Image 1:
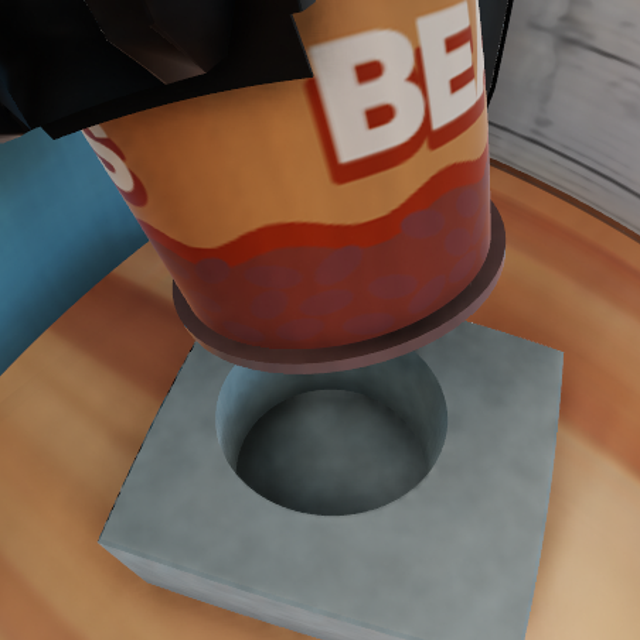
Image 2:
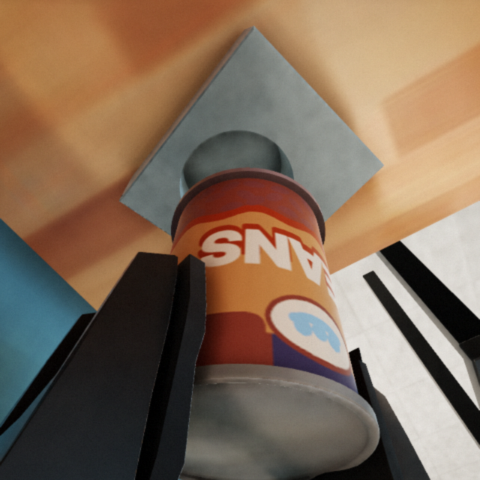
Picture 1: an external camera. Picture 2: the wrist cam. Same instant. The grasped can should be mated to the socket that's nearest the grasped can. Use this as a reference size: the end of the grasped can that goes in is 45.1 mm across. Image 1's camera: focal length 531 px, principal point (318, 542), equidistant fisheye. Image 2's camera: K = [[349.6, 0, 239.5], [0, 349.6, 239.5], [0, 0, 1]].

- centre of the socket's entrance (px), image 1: (331, 407)
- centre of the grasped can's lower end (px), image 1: (333, 246)
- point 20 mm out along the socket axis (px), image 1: (332, 341)
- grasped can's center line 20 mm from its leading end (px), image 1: (295, 118)
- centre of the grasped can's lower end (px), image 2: (247, 235)
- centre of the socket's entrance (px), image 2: (237, 189)
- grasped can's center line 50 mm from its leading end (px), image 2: (245, 401)
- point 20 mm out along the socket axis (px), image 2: (242, 209)
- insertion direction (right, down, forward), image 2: [-0.09, -0.48, 0.87]
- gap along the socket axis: 40.2 mm
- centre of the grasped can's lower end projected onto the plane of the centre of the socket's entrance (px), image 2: (236, 188)
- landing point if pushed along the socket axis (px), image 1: (332, 405)
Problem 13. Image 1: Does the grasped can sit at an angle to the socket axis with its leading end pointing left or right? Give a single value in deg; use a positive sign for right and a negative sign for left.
12
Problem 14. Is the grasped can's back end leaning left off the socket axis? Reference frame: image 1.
yes
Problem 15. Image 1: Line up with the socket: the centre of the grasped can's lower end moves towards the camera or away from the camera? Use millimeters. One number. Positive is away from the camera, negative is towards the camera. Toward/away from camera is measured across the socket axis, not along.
-0.5
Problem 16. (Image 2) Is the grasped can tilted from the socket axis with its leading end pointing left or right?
right
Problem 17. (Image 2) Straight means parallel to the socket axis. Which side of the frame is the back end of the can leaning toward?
Left
